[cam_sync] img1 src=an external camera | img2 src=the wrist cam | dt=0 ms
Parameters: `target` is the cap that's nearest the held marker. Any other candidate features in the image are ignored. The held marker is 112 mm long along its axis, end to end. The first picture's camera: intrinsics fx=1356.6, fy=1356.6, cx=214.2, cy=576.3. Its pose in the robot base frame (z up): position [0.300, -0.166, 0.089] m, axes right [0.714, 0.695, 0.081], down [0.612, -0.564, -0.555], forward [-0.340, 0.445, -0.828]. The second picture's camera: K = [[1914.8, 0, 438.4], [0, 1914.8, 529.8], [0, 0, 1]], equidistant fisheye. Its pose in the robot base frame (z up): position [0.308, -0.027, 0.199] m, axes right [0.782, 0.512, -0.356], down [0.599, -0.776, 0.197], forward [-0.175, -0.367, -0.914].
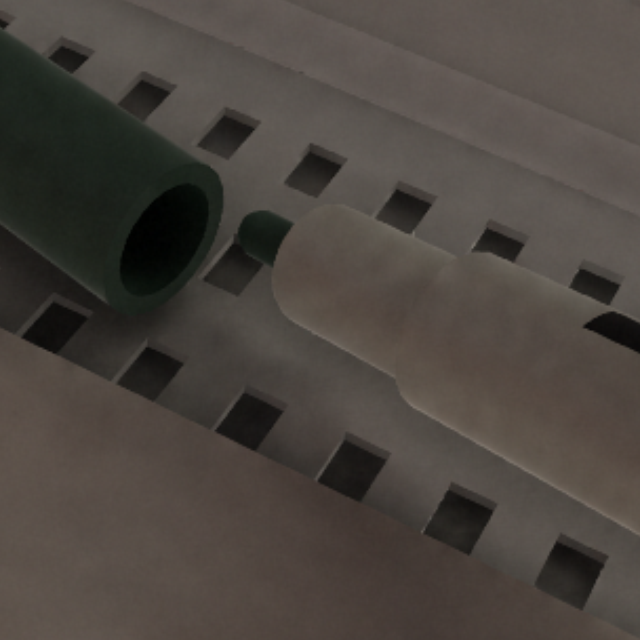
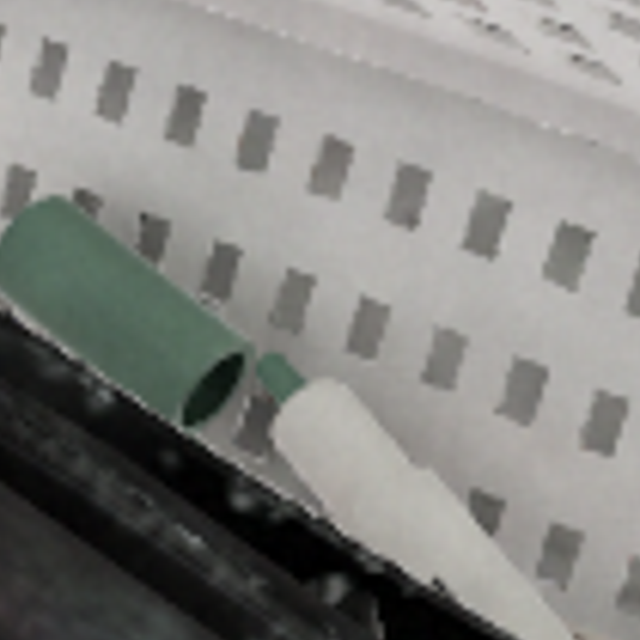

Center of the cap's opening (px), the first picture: [165, 241]
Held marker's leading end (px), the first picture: [248, 227]
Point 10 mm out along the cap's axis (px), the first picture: [254, 303]
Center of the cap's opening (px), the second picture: [213, 389]
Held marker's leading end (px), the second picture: [264, 358]
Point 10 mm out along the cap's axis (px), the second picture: [280, 443]
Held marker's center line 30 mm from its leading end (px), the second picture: [426, 555]
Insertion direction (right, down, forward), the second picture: [-0.77, -0.61, 0.21]
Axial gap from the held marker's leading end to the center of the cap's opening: 3.2 mm
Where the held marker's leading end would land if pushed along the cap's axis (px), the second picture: [242, 341]
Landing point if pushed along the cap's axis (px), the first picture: [220, 208]
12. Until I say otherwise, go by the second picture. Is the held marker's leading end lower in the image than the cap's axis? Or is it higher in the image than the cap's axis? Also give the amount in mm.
Higher, 6.2 mm
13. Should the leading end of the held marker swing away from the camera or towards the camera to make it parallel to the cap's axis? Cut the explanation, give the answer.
Towards
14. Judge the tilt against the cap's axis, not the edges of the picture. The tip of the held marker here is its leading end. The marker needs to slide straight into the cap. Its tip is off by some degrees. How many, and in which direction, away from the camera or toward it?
11 degrees, away from the camera.
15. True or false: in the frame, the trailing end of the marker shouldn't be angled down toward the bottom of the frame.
True
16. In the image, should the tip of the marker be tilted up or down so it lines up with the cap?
down
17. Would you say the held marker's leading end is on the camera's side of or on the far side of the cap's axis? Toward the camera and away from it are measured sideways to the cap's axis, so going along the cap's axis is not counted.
Camera's side
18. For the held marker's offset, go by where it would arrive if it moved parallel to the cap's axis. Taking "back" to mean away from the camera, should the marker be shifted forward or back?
back
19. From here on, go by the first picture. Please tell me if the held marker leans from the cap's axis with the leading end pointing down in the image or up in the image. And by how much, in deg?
Down, 5°
